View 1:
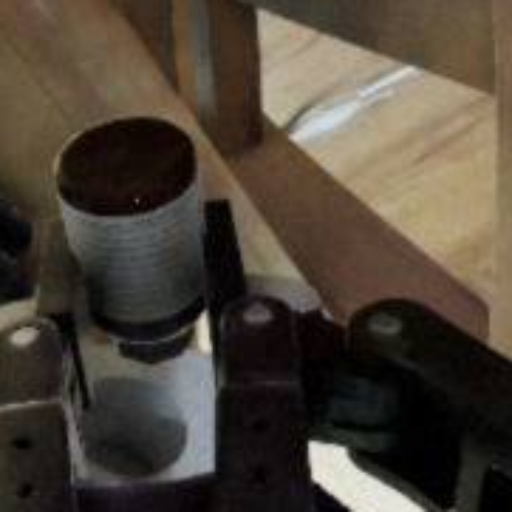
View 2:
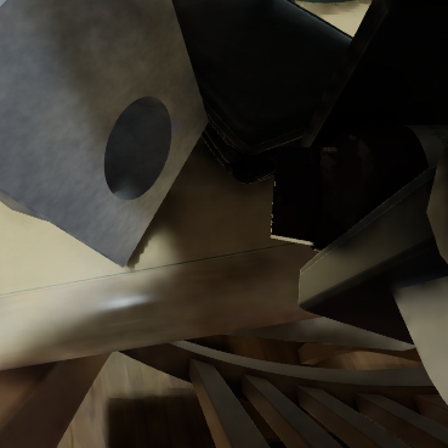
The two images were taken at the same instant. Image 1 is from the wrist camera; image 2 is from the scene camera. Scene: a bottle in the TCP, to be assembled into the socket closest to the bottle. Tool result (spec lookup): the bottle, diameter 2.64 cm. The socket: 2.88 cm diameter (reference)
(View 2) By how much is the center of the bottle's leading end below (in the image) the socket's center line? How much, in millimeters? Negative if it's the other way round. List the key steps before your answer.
Leading end at [273, 192], socket at [141, 150]
Gap along the axis ≈ 32.7 mm
Pushed straight in, it lands at [142, 151]
Its miss has a component of 0.5 px toward the bottom of the picture
Scale that way ≈ 3.67 px/mm
Offset = 0.5 / 3.67 = 0.1 mm
Answer: 0.1
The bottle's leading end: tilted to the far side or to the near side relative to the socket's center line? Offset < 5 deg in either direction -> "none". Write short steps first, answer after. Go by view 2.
If it were straight, the bottle would be seen about 80° from end-on
It's seen about 91° from end-on
Its back end leans 91 - 80 = 11° to the far side, so its leading end points to the near side
Answer: near side
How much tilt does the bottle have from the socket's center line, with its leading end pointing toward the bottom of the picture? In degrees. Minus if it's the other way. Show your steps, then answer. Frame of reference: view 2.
Leading end at [273, 192]
10 mm back along its center line: [337, 199]
If it were straight, that would be at [335, 212]
The difference has a component of 13.5 px toward the top of the picture
At about 5.68 px/mm, that's 13.5 / 5.68 = 2.4 mm
Its back end leans asin(2.4 / 10) = 14° that way, so its leading end points toward the bottom of the picture
Answer: 14
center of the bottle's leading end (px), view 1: [153, 333]
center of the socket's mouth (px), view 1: [128, 424]
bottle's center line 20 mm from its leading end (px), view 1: [141, 264]
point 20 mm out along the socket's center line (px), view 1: [143, 372]
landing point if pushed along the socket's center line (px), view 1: [127, 422]
